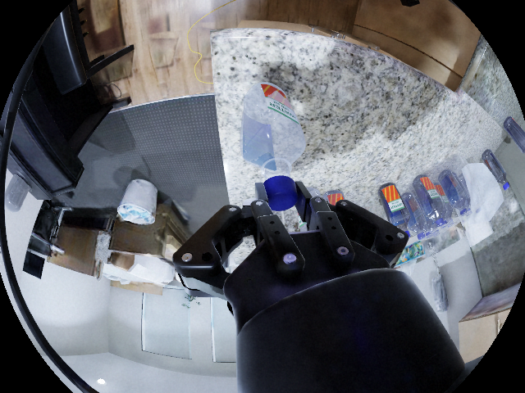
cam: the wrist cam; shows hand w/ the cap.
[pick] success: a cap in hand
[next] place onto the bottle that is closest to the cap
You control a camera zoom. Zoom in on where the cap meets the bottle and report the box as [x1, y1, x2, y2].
[230, 140, 330, 240]
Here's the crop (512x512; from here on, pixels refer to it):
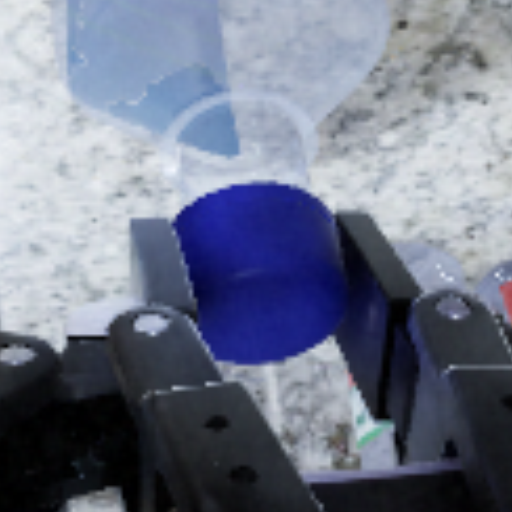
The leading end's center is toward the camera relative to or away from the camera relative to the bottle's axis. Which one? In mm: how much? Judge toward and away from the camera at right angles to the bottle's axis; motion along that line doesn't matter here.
Toward, 2.0 mm
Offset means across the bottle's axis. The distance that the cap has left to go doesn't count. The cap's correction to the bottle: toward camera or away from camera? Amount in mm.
Away from camera, 2.0 mm.
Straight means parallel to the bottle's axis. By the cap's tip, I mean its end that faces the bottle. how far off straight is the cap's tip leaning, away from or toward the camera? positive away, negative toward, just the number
+4°
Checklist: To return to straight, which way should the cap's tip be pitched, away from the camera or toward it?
The tip should be pitched 4° toward the camera.
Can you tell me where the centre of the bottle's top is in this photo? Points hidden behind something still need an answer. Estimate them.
[246, 209]
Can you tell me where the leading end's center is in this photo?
[249, 239]
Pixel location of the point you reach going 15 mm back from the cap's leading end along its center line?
[261, 307]
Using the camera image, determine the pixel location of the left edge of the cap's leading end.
[163, 253]
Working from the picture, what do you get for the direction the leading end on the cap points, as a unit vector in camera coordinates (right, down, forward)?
[-0.08, -0.79, 0.60]
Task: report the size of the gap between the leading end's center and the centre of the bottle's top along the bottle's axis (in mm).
8.2 mm
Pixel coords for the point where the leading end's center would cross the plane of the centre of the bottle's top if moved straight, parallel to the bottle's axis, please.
[244, 203]
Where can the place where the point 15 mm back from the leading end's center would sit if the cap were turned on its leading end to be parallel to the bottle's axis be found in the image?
[260, 310]
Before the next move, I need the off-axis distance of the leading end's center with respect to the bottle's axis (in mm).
2.0 mm
